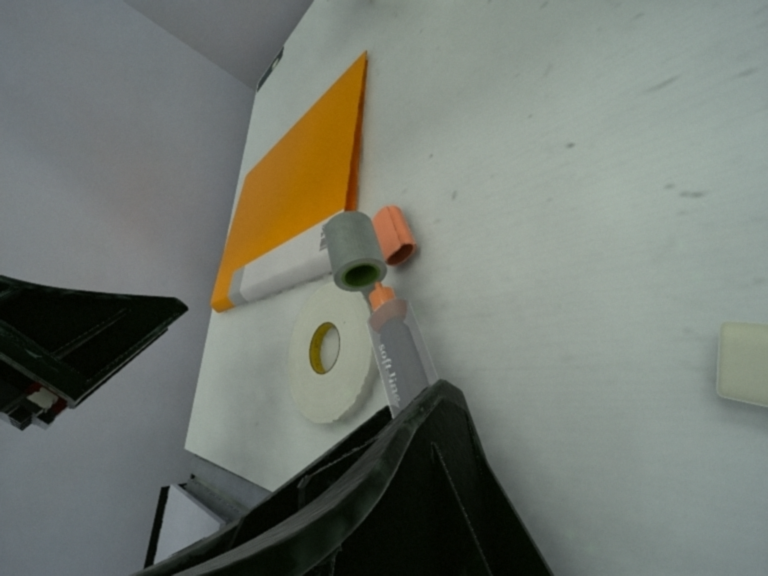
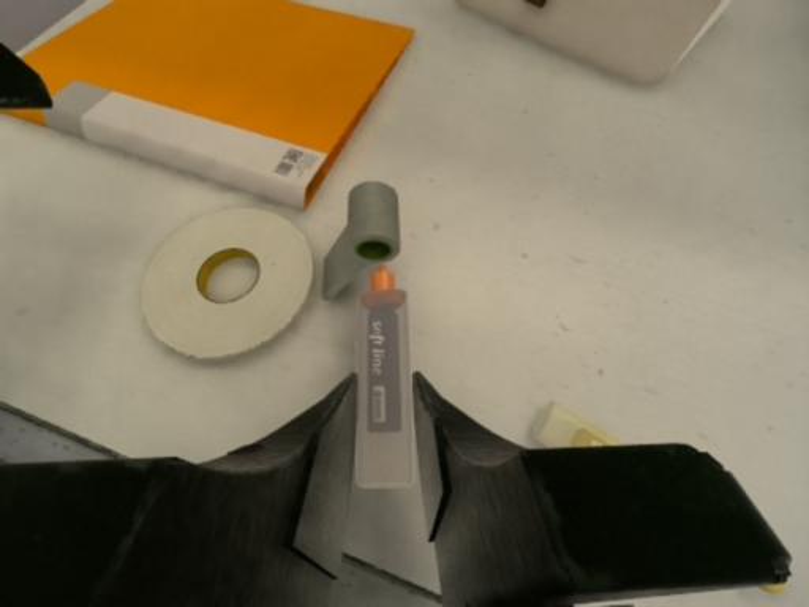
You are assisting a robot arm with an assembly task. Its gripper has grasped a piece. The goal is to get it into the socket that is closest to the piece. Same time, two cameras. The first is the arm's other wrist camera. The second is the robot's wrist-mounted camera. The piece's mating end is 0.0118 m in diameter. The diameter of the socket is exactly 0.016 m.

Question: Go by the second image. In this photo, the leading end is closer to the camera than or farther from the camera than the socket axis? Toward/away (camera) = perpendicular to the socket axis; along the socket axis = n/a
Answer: Farther
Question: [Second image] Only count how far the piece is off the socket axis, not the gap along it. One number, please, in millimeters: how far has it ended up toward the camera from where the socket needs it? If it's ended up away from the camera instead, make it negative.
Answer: -5.8 mm
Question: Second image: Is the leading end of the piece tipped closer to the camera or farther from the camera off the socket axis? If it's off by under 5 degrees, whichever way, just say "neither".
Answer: neither
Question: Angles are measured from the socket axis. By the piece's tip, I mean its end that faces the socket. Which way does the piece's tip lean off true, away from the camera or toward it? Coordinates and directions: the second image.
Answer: Toward
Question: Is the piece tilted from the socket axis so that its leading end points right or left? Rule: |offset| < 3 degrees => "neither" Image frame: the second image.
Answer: neither
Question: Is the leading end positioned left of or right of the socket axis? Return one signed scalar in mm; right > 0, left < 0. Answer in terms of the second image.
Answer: 4.1
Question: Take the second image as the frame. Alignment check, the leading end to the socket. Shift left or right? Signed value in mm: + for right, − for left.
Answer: -4.1
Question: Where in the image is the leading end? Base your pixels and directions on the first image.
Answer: (377, 282)
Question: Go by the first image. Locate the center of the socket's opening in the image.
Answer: (361, 275)
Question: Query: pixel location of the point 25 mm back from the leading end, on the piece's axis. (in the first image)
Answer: (392, 328)
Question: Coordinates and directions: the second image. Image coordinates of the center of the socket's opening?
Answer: (373, 250)
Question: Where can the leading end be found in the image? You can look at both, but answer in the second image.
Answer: (382, 264)
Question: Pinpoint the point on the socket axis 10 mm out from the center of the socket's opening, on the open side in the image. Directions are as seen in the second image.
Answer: (374, 268)
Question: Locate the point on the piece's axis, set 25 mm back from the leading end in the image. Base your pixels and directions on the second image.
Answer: (383, 311)
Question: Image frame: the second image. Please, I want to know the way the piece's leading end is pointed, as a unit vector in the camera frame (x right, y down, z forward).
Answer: [-0.04, -0.94, 0.35]
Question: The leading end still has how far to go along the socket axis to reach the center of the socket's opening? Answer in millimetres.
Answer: 4.6 mm
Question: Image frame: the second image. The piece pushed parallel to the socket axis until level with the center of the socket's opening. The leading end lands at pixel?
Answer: (382, 256)
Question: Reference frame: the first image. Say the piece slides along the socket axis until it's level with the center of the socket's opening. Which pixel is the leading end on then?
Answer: (375, 274)
